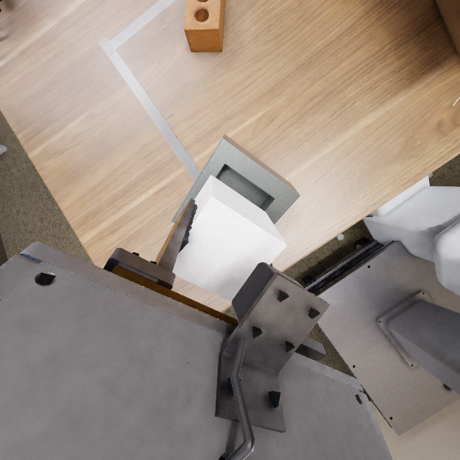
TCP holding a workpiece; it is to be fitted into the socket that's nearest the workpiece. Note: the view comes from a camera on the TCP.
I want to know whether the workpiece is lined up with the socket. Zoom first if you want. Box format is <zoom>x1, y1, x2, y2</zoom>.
<zoom>130, 150, 310, 330</zoom>
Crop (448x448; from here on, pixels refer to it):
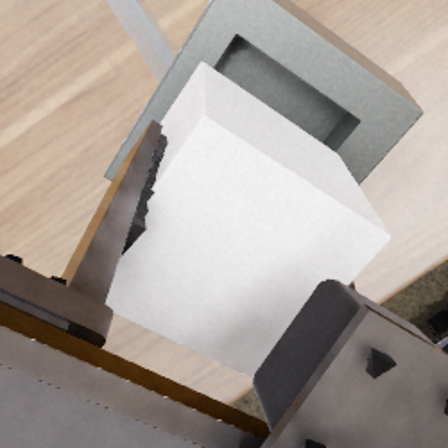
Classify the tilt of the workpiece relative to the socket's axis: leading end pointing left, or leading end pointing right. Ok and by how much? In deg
left, 6°
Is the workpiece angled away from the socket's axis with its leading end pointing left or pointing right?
left
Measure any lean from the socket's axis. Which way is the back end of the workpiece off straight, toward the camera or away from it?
Toward the camera, by 3°.
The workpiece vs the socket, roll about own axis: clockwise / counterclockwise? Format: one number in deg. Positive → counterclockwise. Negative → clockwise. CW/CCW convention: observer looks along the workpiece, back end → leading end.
-1
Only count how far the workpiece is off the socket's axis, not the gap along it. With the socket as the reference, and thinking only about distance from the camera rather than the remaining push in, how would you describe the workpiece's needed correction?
Closer to the camera
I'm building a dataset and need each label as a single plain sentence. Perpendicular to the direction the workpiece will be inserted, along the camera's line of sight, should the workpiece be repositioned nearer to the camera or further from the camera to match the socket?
It should be repositioned nearer to the camera.
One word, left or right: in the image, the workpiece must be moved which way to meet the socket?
right
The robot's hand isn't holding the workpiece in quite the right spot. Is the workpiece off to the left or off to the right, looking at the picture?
It's off to the left.
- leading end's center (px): (225, 175)
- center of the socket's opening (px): (256, 138)
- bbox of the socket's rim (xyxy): [156, 32, 361, 225]
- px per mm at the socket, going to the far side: 2.1
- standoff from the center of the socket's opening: 0.0316 m
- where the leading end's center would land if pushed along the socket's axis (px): (229, 144)
